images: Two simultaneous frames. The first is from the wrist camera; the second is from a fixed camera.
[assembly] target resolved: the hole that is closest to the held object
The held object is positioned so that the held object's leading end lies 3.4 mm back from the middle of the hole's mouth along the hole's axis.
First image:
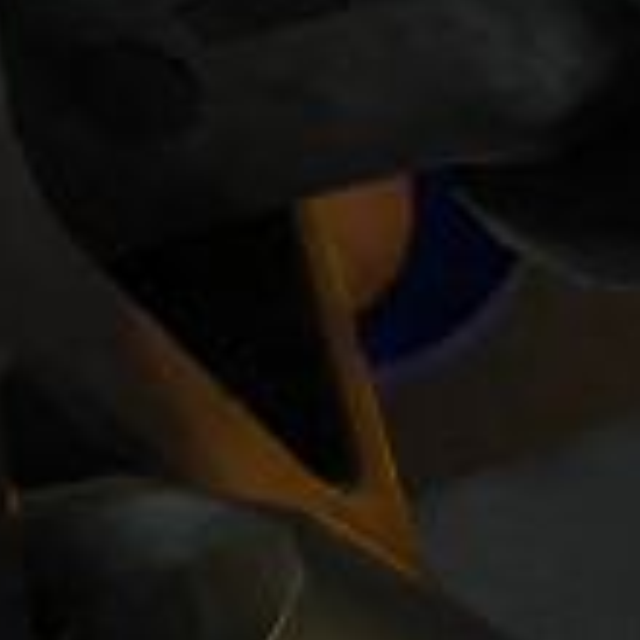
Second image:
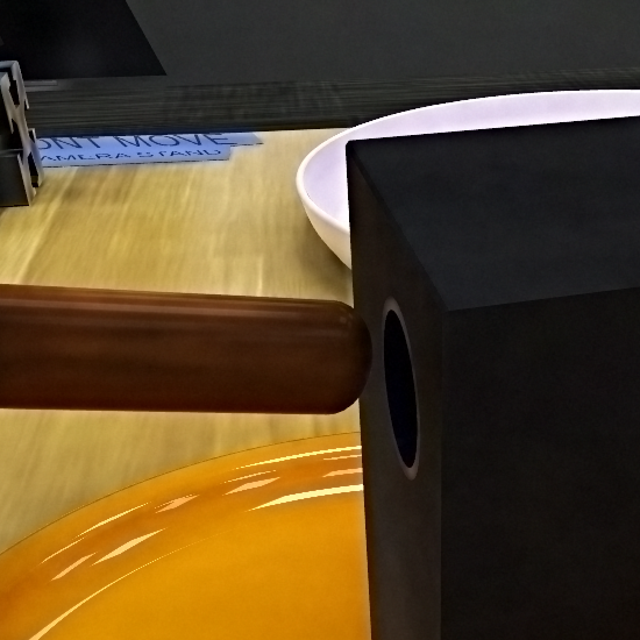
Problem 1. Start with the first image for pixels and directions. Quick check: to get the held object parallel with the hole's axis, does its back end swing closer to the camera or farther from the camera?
Farther
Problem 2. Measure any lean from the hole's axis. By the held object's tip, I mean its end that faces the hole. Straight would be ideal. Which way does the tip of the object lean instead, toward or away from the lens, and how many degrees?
Away from the lens, 9.8°
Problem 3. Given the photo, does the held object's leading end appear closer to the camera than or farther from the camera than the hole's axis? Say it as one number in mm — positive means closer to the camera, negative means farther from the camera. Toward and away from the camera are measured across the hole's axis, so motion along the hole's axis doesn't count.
4.0
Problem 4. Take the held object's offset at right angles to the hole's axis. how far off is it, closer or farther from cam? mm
closer, 4.0 mm
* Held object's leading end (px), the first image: (367, 254)
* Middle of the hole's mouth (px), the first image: (422, 227)
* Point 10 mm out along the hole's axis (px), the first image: (309, 101)
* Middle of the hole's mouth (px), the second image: (399, 390)
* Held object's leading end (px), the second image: (371, 359)
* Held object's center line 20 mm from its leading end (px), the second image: (194, 351)
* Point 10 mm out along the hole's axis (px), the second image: (317, 402)
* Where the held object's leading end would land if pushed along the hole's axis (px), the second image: (400, 355)
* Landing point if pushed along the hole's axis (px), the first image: (406, 298)
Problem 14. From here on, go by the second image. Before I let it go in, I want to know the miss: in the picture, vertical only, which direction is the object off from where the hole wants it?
Up
